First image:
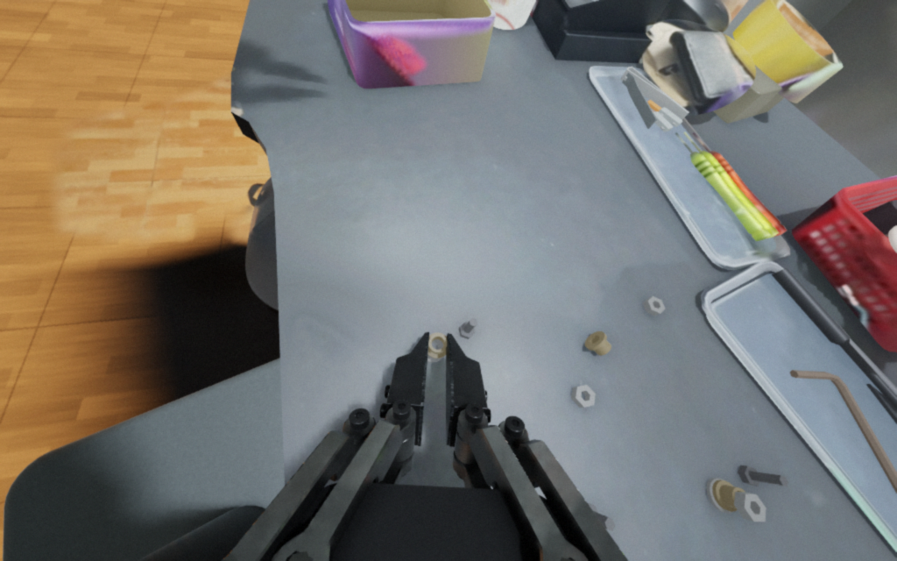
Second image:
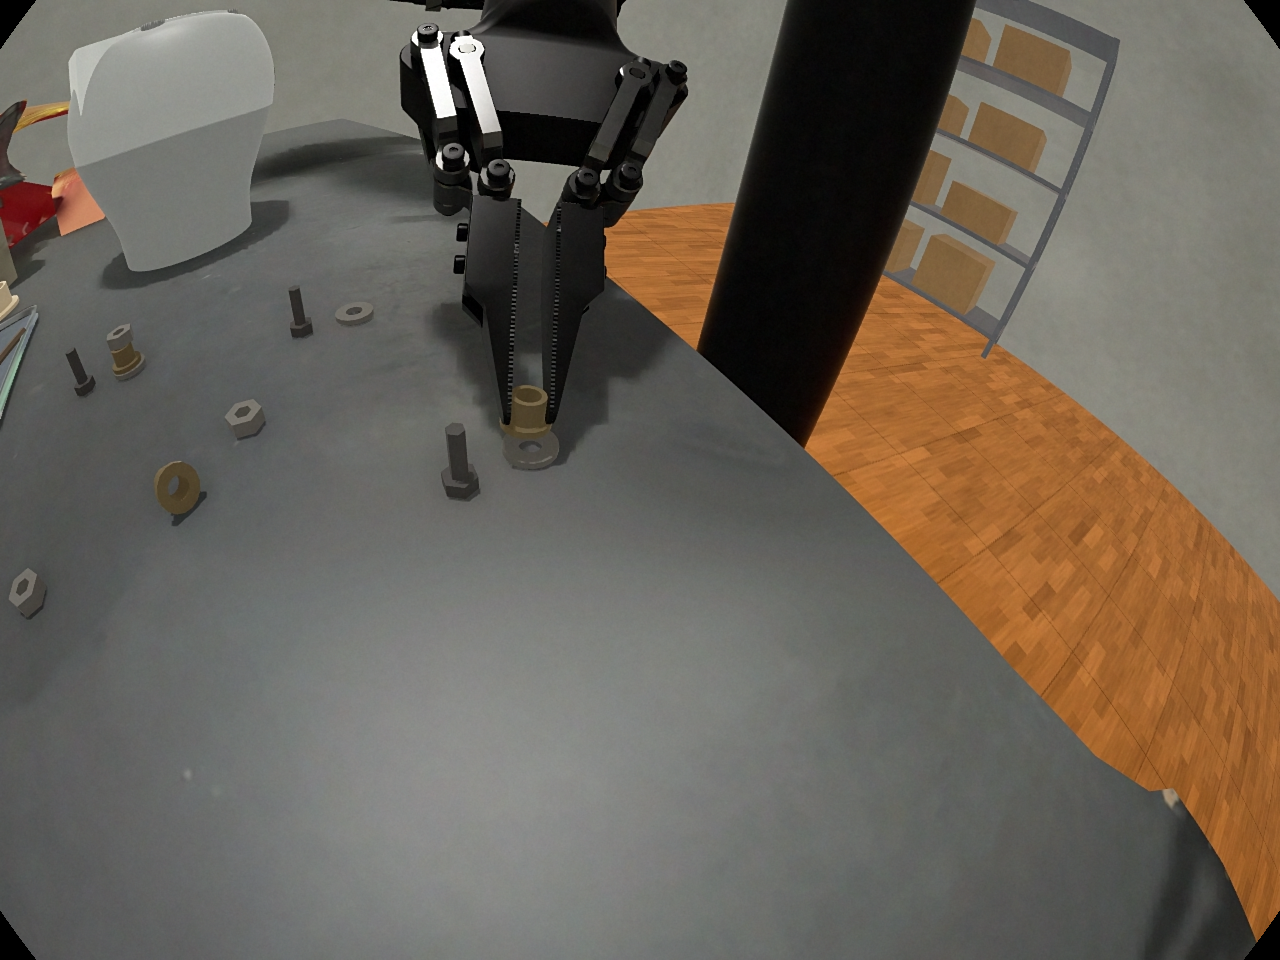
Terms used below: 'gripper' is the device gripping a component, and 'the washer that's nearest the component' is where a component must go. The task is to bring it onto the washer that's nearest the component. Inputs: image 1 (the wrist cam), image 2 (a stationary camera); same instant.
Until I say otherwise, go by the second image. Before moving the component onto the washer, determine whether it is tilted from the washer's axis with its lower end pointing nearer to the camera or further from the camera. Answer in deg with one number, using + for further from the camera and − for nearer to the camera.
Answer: -5
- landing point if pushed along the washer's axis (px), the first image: [435, 348]
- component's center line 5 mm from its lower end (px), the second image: [527, 408]
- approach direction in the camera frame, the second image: [-0.17, 0.70, 0.70]
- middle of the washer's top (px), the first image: [433, 347]
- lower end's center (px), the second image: [525, 423]
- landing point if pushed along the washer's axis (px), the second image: [524, 443]
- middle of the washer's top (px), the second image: [530, 443]
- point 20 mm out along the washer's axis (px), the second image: [533, 384]
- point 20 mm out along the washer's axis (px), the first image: [437, 339]
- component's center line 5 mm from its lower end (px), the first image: [437, 344]
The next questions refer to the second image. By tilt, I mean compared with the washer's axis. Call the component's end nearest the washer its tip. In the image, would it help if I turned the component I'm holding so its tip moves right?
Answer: Yes
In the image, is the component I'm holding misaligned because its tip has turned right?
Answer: No
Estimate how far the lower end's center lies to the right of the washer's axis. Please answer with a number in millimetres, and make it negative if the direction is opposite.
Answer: -1.5
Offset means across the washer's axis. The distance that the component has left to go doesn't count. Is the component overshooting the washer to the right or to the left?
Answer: left
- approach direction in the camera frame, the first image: [-0.16, 0.42, 0.89]
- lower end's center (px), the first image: [437, 345]
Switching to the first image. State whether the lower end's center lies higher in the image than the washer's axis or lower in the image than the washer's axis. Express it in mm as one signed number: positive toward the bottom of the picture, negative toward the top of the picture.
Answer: 0.3
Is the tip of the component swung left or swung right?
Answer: It's swung right.
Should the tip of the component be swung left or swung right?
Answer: It should be swung left.
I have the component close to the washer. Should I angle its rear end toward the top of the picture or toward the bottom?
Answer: Top
